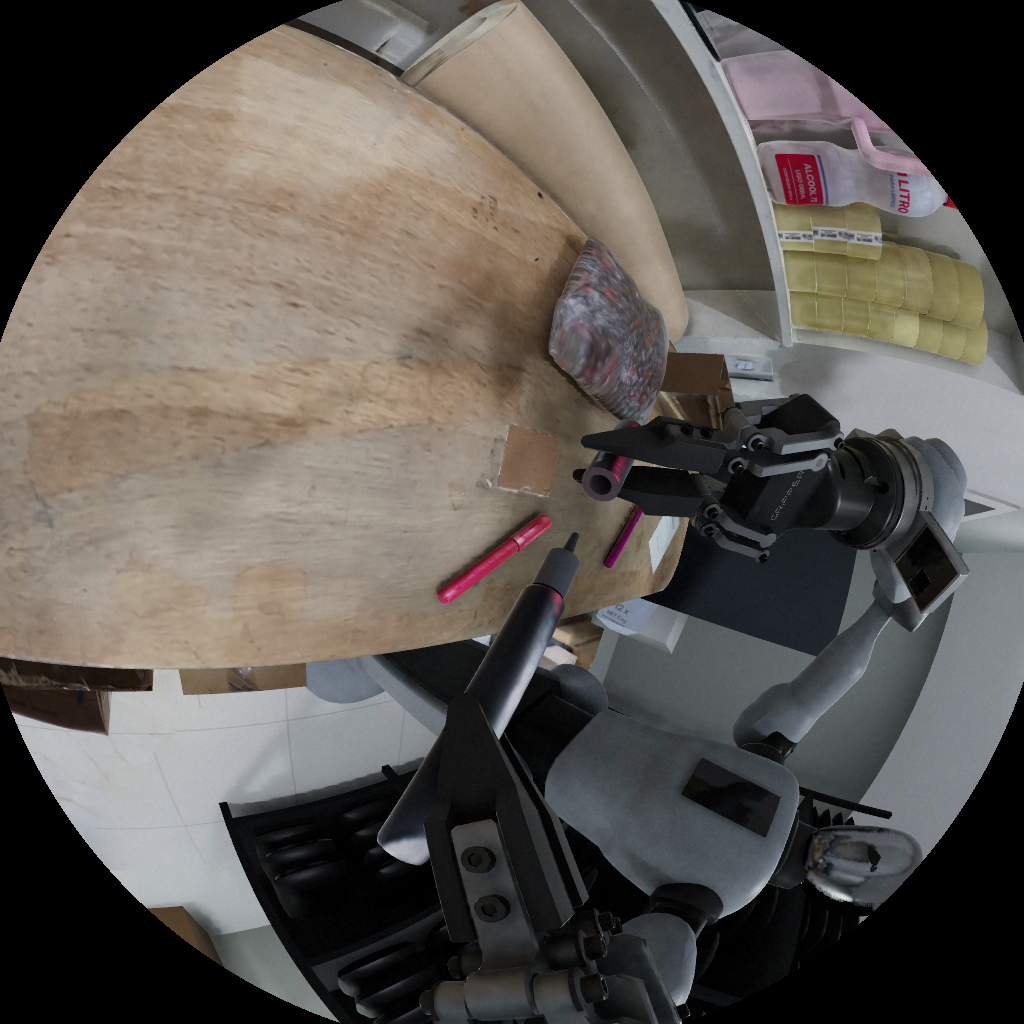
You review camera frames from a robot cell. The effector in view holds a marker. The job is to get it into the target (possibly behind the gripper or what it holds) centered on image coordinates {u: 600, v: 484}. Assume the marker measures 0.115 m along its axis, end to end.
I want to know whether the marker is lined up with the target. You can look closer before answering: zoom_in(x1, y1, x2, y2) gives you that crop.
zoom_in(510, 450, 670, 610)
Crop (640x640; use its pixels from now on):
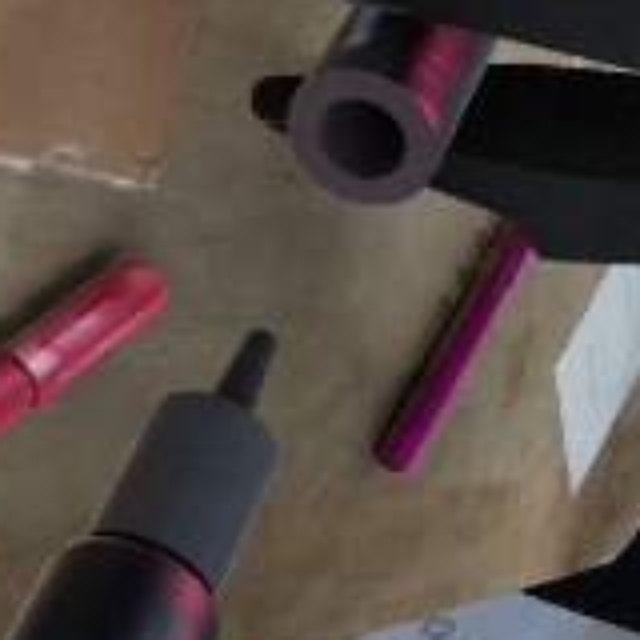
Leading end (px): (262, 337)
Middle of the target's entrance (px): (361, 139)
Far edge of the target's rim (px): (343, 171)
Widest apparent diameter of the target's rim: 95 px
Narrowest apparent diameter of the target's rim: 74 px
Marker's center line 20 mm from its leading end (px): (179, 507)
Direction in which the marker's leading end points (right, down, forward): [0.44, -0.65, 0.62]
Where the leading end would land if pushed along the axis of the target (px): (337, 208)
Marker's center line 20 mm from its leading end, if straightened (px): (170, 492)
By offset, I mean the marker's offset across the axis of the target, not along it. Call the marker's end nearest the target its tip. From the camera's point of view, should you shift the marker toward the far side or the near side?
The near side
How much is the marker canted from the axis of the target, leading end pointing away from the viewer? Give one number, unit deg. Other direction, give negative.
-4
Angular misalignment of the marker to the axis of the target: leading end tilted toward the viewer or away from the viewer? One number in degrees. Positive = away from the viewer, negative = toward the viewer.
-4
